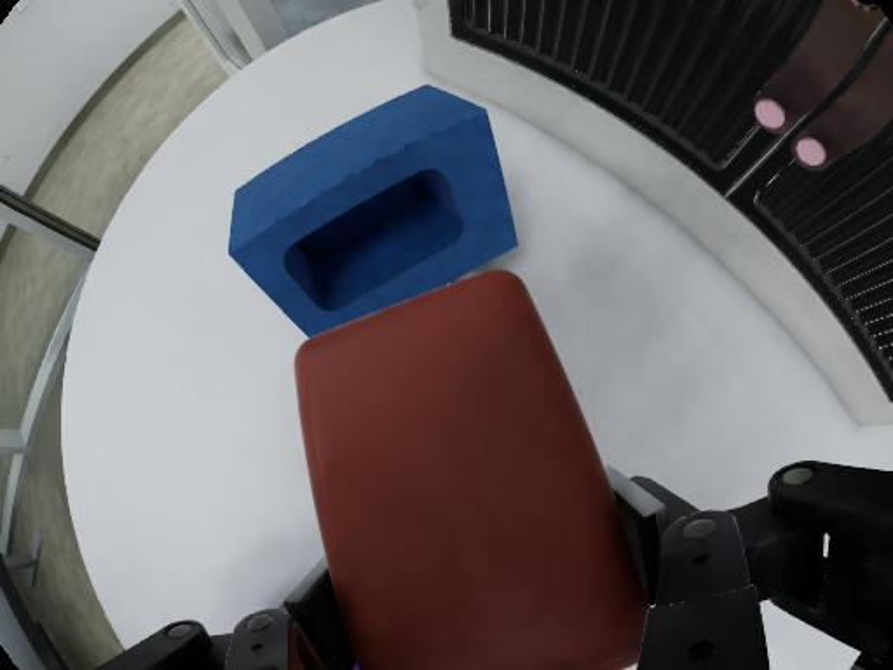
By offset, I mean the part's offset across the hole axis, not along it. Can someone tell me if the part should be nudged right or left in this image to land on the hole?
It should be nudged right.
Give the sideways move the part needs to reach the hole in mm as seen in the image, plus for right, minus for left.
+2.6 mm
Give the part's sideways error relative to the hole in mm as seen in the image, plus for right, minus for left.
-2.6 mm
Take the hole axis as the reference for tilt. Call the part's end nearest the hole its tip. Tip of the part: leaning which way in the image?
Right
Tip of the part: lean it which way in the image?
Left
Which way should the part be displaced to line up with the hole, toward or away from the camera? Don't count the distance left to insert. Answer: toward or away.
away
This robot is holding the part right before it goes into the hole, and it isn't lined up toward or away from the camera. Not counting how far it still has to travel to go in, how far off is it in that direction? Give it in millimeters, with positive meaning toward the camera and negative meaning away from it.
+2.5 mm
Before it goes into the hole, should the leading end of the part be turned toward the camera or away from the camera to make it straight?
away
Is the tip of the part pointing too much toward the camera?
Yes
